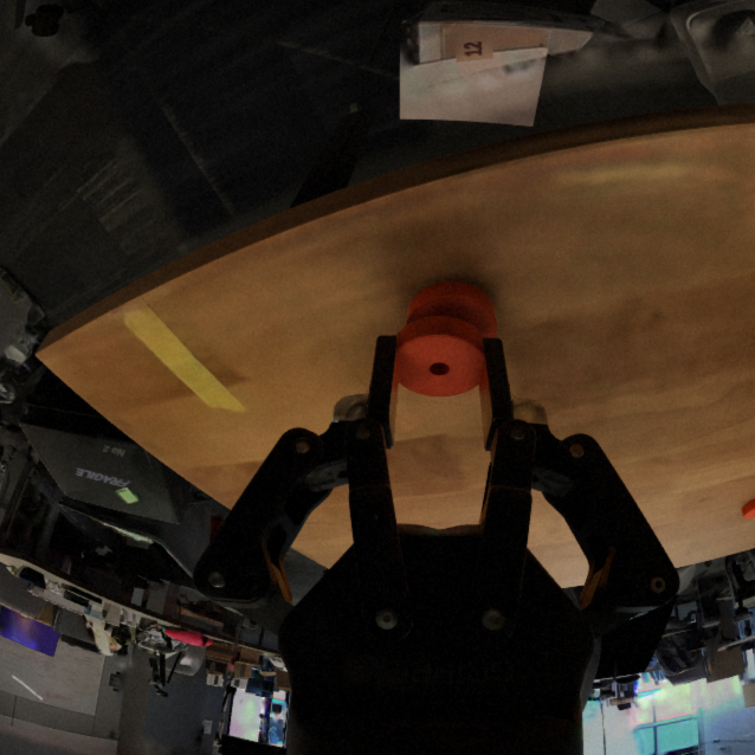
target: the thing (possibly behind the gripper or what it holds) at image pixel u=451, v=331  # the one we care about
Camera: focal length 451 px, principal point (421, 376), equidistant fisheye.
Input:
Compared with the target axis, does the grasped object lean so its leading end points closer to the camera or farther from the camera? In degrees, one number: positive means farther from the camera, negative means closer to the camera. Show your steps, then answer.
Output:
Leading end at (439, 348)
10 mm back along its center line: (439, 368)
If it were straight, that would be at (439, 368)
The difference has a component of 0.4 px farther from the camera
At about 1.75 px/mm, that's 0.4 / 1.75 = 0.2 mm
Its tail end leans asin(0.2 / 10) = 1° that way, so its leading end points closer to the camera
Answer: -1
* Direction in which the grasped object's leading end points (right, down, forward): [0.03, -0.78, 0.62]
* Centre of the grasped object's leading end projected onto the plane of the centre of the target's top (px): (439, 331)
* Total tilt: 1°
